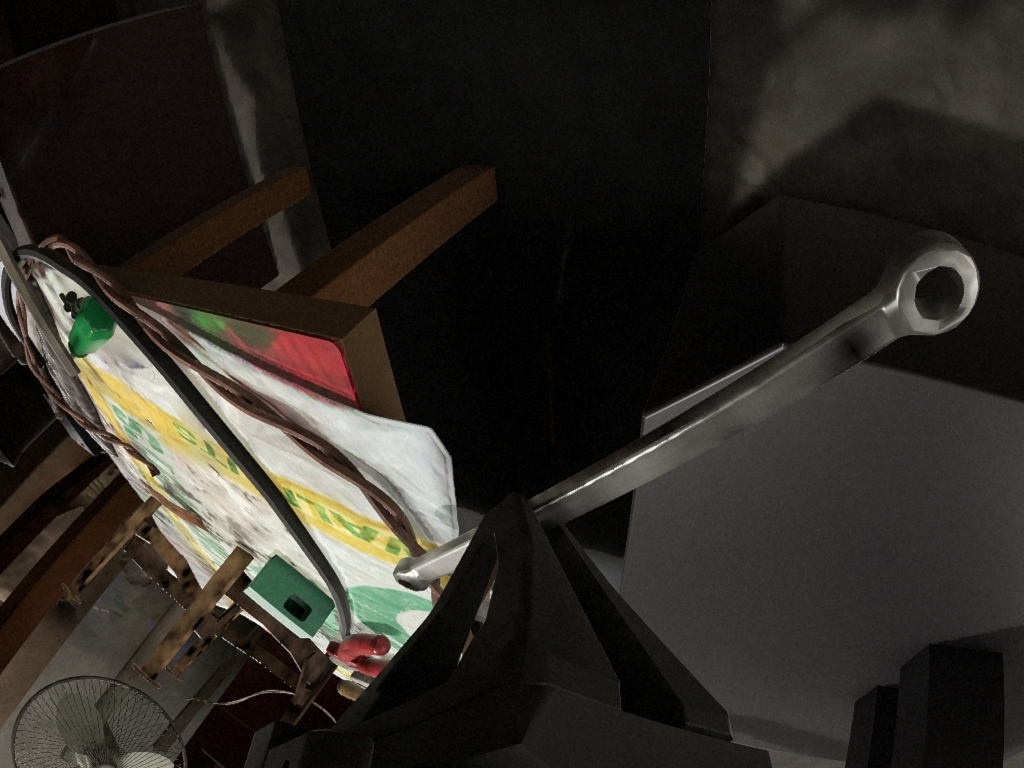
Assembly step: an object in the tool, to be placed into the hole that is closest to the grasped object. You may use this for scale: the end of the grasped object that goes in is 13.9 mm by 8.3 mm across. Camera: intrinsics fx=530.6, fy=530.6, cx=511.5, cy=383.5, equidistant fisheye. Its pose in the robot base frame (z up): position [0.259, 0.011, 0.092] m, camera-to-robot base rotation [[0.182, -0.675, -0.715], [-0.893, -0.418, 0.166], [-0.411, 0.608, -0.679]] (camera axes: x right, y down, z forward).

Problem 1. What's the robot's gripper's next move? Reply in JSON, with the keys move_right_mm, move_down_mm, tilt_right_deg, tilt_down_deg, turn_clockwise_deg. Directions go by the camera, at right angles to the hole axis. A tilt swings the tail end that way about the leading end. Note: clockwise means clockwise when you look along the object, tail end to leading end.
{"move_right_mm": 0.5, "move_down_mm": -0.3, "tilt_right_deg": -4, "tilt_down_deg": 6, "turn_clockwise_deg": 6}
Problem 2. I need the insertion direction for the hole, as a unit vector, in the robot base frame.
[-0.90, 0.44, 0.00]
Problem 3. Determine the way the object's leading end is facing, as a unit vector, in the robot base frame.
[-0.88, 0.45, 0.13]
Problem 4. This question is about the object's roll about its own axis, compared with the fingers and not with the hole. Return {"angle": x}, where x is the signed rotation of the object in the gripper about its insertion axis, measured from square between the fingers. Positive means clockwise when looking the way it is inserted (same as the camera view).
{"angle": 5.4}
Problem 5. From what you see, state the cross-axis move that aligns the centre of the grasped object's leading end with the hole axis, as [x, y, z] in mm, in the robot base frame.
[-0.1, -0.2, -0.5]
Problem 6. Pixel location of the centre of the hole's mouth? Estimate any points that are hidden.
(297, 607)
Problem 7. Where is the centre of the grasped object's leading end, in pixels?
(404, 578)
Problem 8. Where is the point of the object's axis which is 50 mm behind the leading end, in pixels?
(479, 544)
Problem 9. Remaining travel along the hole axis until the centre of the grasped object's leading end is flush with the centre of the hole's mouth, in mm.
Can't tell exactly from nearly end-on: roughly 168 to 209 mm. A look from the side would help.
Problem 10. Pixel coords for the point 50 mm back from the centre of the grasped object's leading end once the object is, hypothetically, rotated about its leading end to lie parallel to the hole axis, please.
(468, 558)
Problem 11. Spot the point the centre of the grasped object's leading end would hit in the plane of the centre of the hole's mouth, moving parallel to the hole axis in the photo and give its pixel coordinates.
(297, 608)
